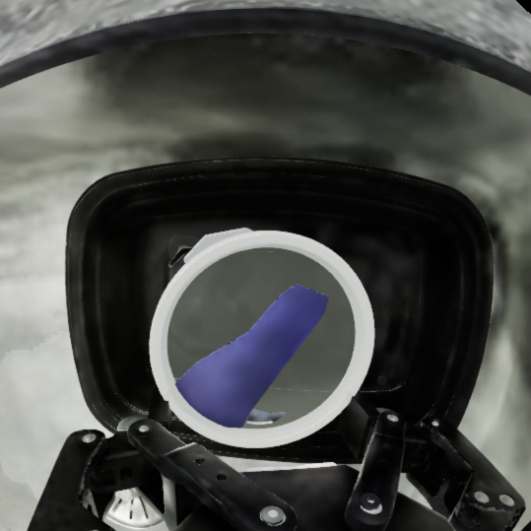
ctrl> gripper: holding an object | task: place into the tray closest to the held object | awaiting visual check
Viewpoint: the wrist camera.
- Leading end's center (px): (261, 350)
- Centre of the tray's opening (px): (284, 323)
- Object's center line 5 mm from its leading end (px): (263, 355)
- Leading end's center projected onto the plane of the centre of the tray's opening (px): (262, 335)
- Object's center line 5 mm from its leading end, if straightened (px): (260, 354)
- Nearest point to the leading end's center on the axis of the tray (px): (287, 336)
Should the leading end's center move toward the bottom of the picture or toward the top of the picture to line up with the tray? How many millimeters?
Up, 6.6 mm
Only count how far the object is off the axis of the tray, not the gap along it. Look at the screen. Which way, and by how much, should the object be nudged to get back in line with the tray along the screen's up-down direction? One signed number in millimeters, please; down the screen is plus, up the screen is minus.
-6.6 mm
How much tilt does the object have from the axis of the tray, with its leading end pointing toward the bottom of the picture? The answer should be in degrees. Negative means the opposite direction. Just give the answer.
-4
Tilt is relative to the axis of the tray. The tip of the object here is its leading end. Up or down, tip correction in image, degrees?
Down 4°
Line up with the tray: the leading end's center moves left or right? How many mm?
Right, 10.2 mm
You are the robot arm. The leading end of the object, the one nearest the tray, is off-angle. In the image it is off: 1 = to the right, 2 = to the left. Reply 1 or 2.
2
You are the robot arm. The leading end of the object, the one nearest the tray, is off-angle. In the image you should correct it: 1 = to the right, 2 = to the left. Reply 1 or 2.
1
